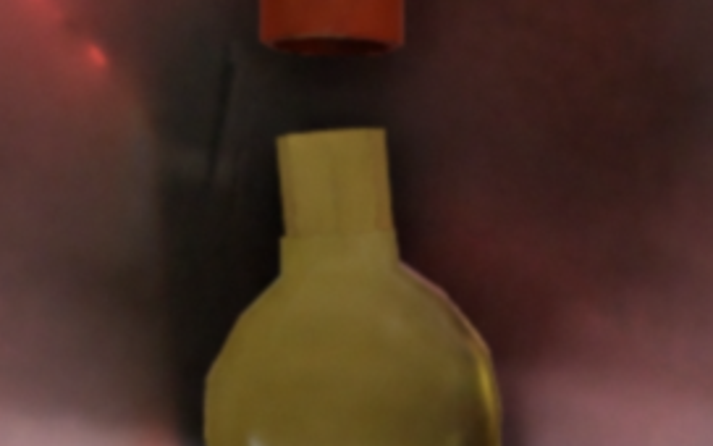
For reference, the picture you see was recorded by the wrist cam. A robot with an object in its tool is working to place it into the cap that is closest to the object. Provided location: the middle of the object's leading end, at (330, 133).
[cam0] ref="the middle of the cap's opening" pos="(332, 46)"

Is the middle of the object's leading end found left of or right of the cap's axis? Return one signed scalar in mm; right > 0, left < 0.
-0.3
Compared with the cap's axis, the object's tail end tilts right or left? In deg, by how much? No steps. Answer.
5.3° right
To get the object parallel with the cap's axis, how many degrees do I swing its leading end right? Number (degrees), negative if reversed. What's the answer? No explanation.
+5.3
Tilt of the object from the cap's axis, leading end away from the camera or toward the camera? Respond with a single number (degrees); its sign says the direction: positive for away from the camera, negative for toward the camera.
+0.7
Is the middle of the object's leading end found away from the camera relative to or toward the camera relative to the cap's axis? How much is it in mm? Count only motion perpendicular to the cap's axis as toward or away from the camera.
Hard to tell from this view: somewhere between 7.0 mm toward and 4.0 mm away. A closer look or another angle would help.
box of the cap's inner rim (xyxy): [272, 36, 392, 54]
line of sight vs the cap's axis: 81.6°
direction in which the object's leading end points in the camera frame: [-0.08, -0.99, -0.07]
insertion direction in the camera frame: [0.01, -1.00, -0.07]
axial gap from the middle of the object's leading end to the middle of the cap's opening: 12.3 mm
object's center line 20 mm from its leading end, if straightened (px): (329, 268)
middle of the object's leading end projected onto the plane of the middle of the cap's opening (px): (330, 48)
